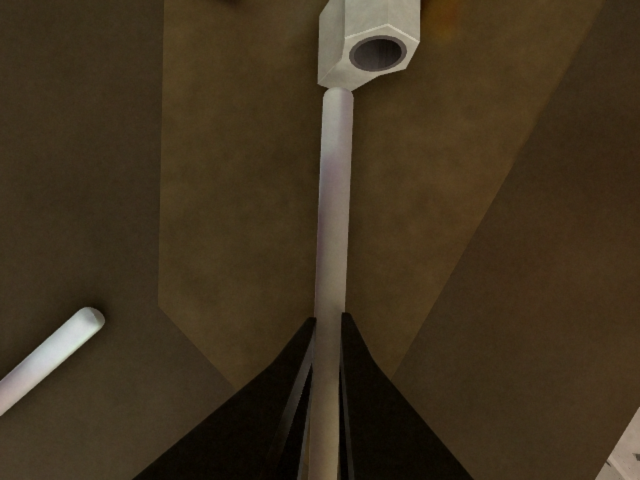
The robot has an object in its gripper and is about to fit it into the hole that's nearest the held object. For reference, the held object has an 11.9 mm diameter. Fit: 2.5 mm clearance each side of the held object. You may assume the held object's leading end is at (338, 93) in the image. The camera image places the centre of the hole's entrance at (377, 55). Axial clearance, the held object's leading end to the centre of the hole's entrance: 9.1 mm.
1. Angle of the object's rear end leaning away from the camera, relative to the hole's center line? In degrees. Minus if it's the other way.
-5

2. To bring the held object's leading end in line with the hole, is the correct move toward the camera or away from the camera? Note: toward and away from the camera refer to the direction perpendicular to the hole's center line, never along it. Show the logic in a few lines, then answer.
Leading end at (338, 93), hole at (377, 55)
Gap along the axis ≈ 9.1 mm
Pushed straight in, it lands at (339, 71)
Its miss has a component of 14.9 px away from the camera
Scale that way ≈ 1.61 px/mm
Offset = 14.9 / 1.61 = 9.3 mm
So: Toward
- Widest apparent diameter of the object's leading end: 29 px
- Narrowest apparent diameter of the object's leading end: 17 px
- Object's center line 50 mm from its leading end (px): (333, 218)
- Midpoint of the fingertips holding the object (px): (328, 328)
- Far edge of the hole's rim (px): (375, 69)
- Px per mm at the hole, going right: 2.8
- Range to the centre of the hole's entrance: 13.5 cm
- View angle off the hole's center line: 57 degrees
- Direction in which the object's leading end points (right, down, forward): [0.05, -0.99, 0.14]
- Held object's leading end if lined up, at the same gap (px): (377, 79)
